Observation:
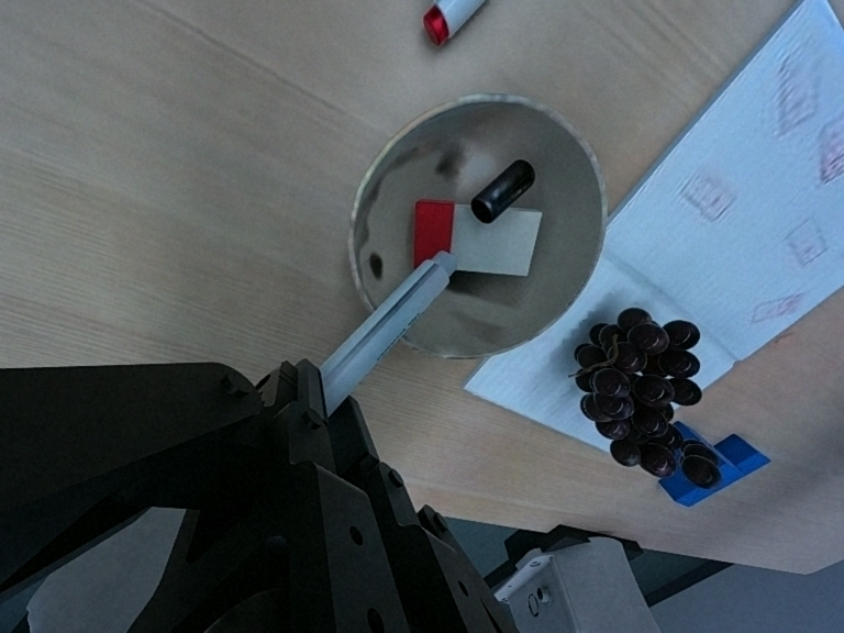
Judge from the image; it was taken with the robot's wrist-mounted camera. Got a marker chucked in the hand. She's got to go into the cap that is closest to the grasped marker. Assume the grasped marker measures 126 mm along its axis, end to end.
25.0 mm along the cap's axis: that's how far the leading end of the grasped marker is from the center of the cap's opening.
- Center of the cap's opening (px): (481, 212)
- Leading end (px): (454, 253)
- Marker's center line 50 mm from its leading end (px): (381, 330)
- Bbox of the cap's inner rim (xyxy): [471, 200, 491, 222]
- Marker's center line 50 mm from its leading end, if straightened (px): (374, 326)
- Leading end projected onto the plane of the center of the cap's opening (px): (490, 219)
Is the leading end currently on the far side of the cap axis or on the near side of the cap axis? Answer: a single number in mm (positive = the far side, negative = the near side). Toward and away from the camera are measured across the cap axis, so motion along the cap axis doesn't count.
-2.1
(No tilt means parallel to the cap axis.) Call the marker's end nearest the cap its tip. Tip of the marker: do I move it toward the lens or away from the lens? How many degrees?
Toward the lens, 12°
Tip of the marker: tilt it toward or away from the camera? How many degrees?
Toward, 12°
